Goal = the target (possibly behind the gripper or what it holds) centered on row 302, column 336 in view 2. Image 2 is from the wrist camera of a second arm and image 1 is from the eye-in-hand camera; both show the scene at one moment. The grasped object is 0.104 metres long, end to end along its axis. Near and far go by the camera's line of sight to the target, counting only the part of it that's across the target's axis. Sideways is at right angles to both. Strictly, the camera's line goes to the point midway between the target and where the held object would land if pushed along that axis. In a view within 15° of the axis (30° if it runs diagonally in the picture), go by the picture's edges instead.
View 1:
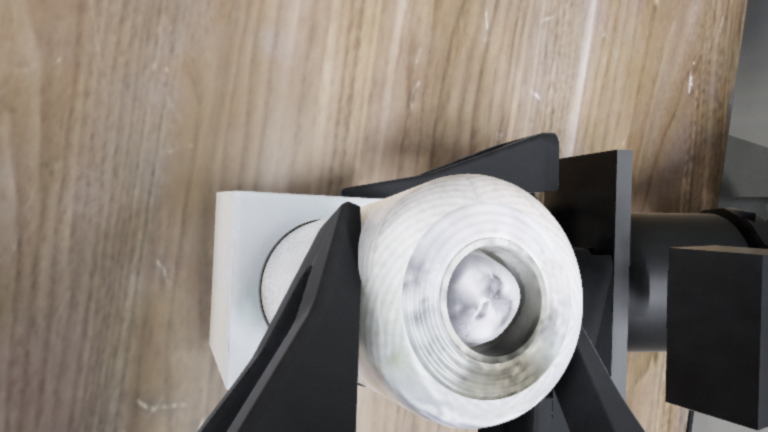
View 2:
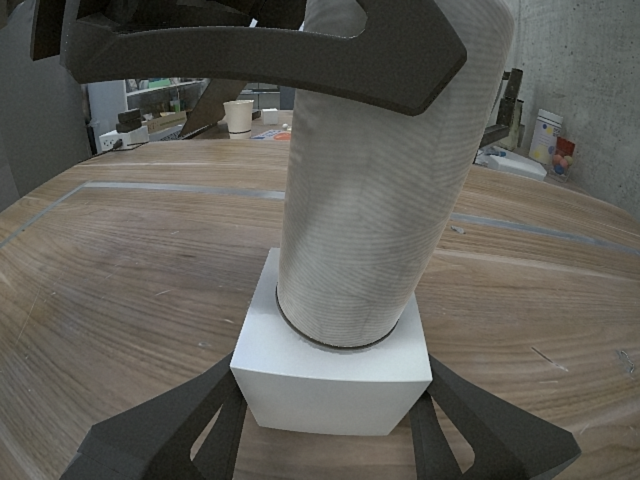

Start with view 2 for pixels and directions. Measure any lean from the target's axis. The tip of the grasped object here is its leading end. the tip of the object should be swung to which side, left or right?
right

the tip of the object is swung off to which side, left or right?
left

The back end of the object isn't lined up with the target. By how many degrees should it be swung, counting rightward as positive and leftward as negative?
-7°

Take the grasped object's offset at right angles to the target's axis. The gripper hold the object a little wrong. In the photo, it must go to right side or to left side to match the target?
Left side

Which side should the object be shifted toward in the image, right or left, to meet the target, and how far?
Left, 1.0 mm
